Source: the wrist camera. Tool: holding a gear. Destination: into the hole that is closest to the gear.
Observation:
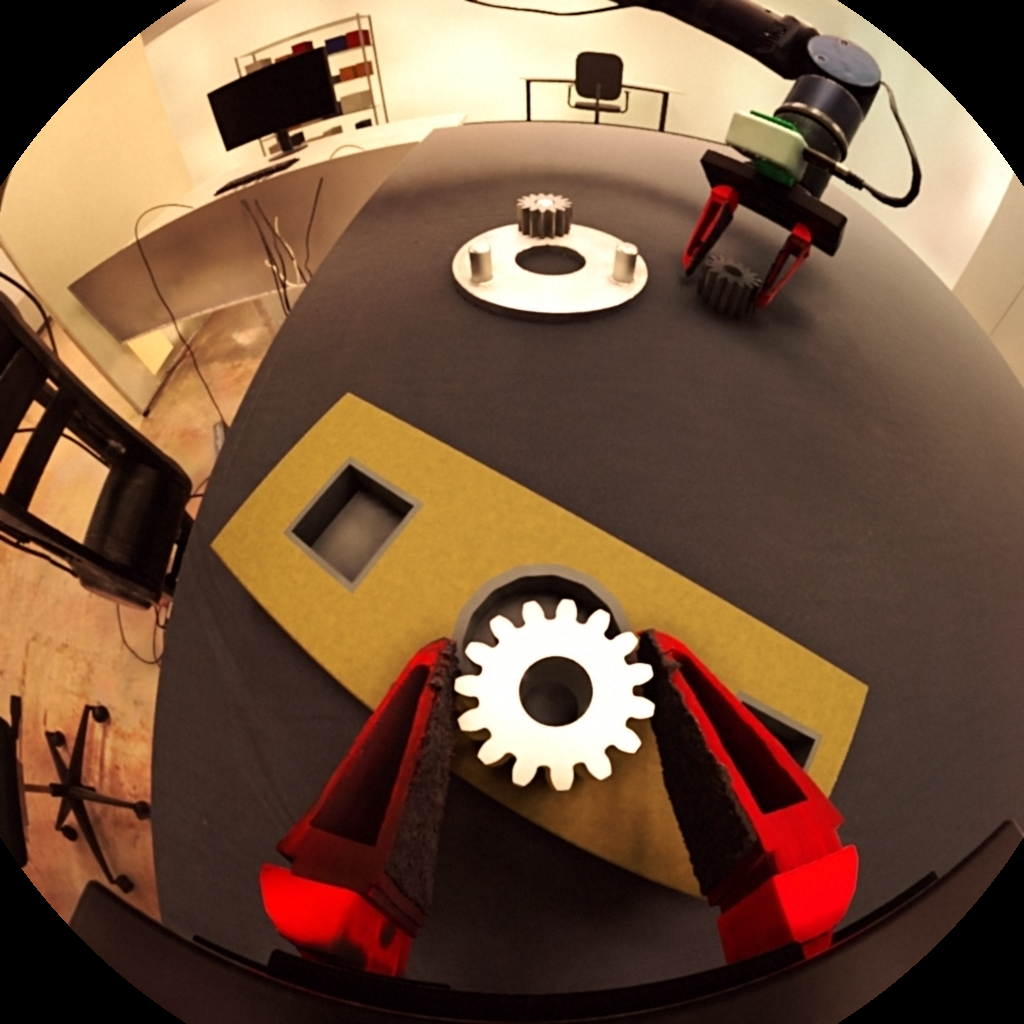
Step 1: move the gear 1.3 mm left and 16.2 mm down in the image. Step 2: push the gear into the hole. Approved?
No. That move goes the wrong way. Tilt the gear's upper end 9 degrees down in the image, pivoting on its leading end. Move the gear 1.3 mm left and 16.2 mm up in the image. Then guide it straight in.
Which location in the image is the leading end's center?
(549, 709)
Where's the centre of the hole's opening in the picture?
(543, 651)
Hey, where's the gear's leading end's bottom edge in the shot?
(551, 788)
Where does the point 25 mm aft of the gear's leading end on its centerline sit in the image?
(556, 690)
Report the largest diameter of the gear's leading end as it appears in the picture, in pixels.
161 px
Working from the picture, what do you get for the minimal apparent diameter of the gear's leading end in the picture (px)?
153 px
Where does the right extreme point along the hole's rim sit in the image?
(623, 647)
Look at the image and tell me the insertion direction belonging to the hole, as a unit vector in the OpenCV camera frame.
[0.03, 0.46, 0.89]
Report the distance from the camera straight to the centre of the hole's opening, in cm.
11.7 cm
